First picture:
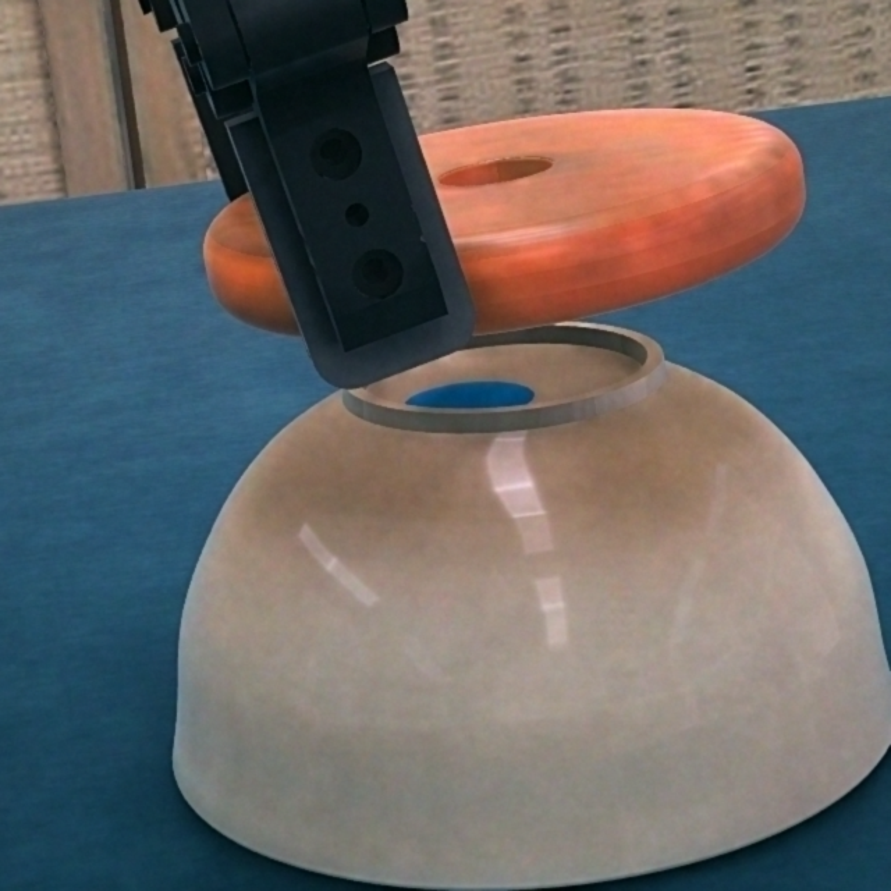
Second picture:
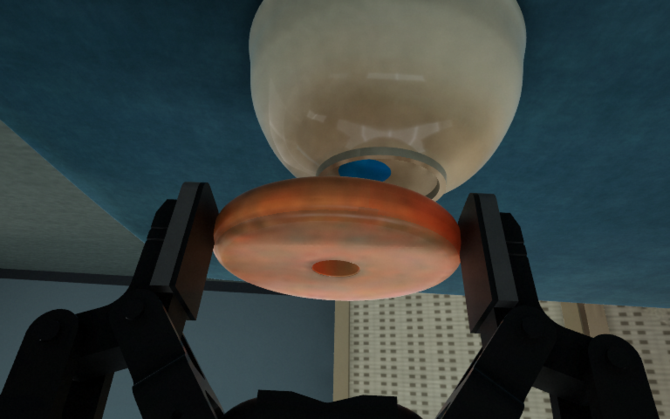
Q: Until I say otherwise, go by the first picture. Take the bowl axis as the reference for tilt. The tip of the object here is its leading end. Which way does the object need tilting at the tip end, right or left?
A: Left
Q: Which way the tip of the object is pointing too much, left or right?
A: It points too much to the right.
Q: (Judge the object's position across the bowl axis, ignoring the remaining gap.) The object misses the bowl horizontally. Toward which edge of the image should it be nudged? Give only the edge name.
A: left
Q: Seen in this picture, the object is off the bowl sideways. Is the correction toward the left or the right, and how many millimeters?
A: Toward the left, 2.4 mm
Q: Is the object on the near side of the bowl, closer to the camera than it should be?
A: Yes
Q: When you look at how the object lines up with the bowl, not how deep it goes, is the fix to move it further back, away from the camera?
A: Yes
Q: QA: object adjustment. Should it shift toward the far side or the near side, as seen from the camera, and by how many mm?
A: Far side, 15.3 mm
